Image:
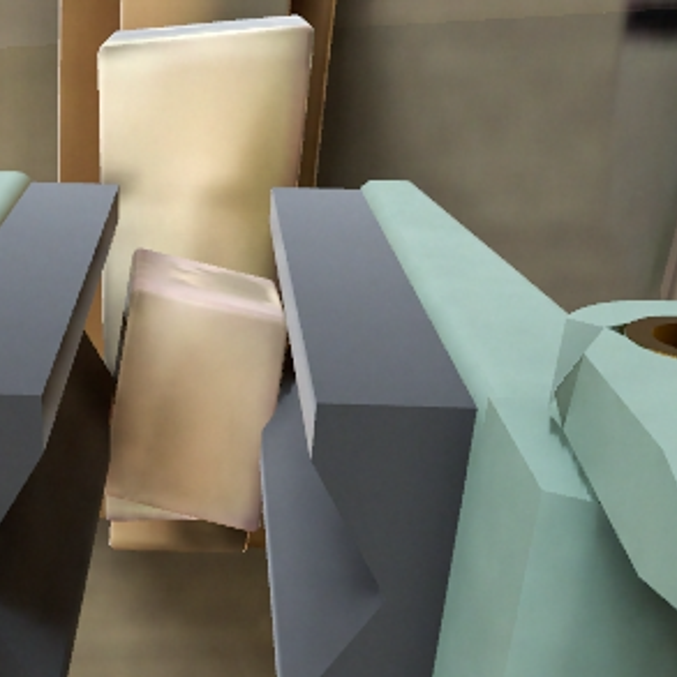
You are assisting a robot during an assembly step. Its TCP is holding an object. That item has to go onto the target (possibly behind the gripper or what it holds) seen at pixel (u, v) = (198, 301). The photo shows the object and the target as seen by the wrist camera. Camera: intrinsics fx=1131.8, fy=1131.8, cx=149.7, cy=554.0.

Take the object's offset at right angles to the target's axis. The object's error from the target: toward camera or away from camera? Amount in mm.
Away from camera, 5.5 mm.
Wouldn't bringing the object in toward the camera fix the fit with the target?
Yes
